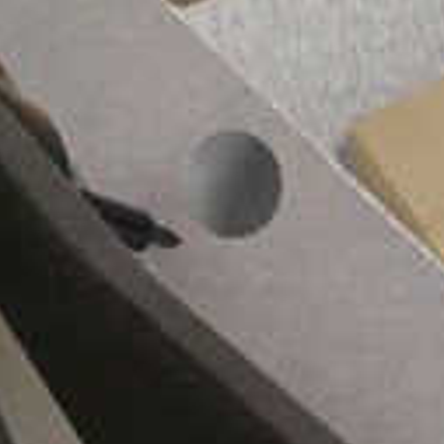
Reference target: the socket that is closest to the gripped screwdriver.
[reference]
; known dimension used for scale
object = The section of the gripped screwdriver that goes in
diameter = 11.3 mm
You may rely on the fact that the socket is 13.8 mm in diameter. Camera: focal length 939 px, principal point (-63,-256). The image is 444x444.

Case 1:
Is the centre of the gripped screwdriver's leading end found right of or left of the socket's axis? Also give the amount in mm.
left, 7.3 mm
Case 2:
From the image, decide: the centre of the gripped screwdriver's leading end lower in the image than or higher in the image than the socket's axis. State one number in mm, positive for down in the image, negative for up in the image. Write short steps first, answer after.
Leading end at (179,242), socket at (231,182)
Gap along the axis ≈ 3.7 mm
Pushed straight in, it lands at (191,250)
Its miss has a component of 56.9 px down in the image
Scale that way ≈ 8.13 px/mm
Offset = 56.9 / 8.13 = 7.0 mm
So: +7.0
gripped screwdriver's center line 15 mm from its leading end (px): (115,222)
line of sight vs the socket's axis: 27°
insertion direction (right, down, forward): [0.59, 0.58, 0.56]
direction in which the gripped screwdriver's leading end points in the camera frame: [0.66, 0.47, 0.59]
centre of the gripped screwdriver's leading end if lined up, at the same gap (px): (219,173)
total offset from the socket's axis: 10.1 mm
